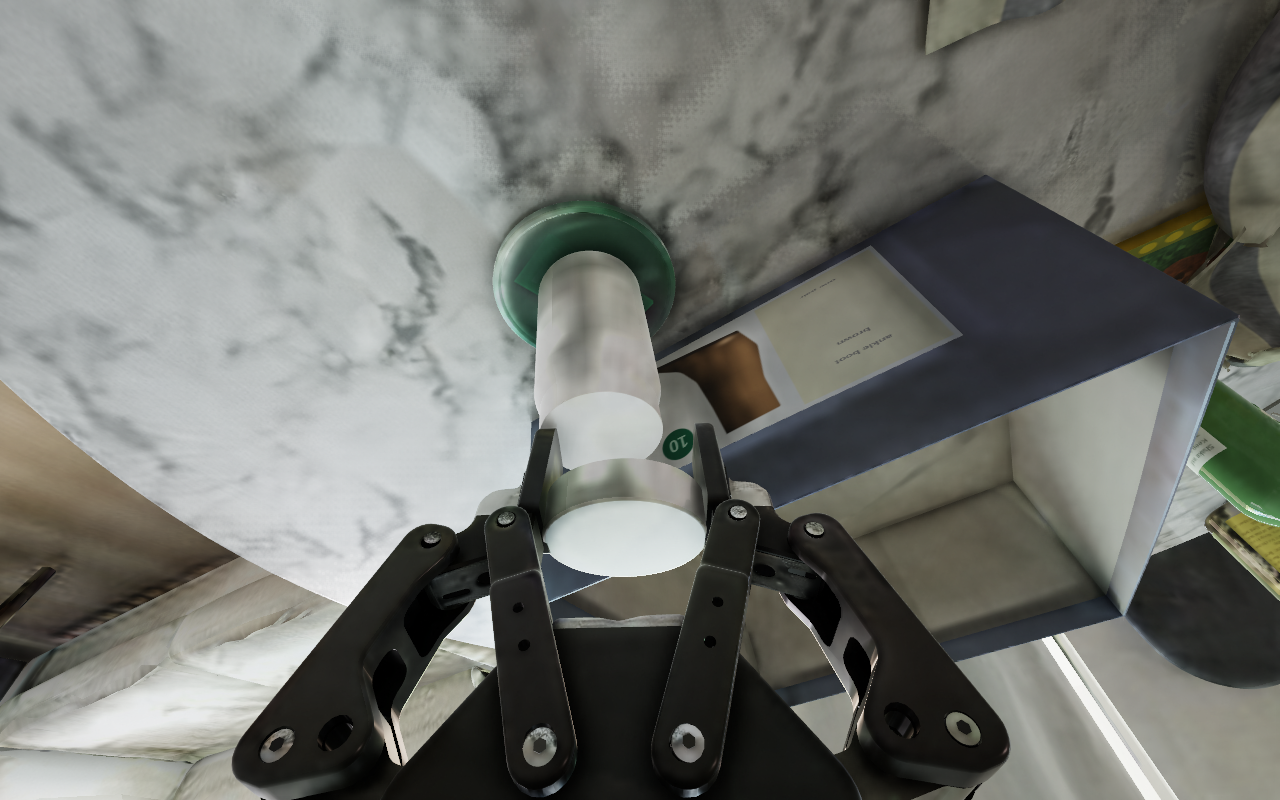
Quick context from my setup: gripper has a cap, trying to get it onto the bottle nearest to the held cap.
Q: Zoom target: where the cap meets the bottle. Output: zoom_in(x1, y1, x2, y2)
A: zoom_in(490, 360, 730, 600)
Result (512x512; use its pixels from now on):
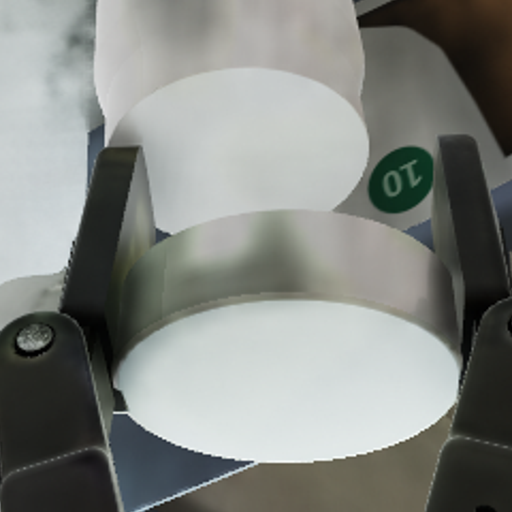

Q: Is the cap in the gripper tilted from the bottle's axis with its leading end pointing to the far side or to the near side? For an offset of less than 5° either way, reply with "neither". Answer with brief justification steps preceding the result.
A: If it were straight, the cap would be seen about 57° from end-on
It's seen about 59° from end-on
Its rear end leans 59 - 57 = 2° to the far side, so its leading end points to the near side
Final answer: neither

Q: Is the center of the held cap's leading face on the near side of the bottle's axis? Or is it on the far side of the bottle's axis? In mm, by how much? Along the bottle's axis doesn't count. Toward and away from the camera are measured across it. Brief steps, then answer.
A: Leading end at (288, 307), bottle at (239, 162)
Gap along the axis ≈ 27.7 mm
Pushed straight on, it lands at (272, 166)
Its miss has a component of 7.8 px to the far side
Scale that way ≈ 3.95 px/mm
Offset = 7.8 / 3.95 = 2.0 mm
Final answer: 2.0 mm to the far side

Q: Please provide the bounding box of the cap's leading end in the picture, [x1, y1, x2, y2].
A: [120, 208, 455, 386]

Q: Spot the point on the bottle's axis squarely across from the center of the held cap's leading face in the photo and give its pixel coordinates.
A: (251, 304)

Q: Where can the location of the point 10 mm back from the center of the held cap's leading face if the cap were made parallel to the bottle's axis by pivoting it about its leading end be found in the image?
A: (295, 367)
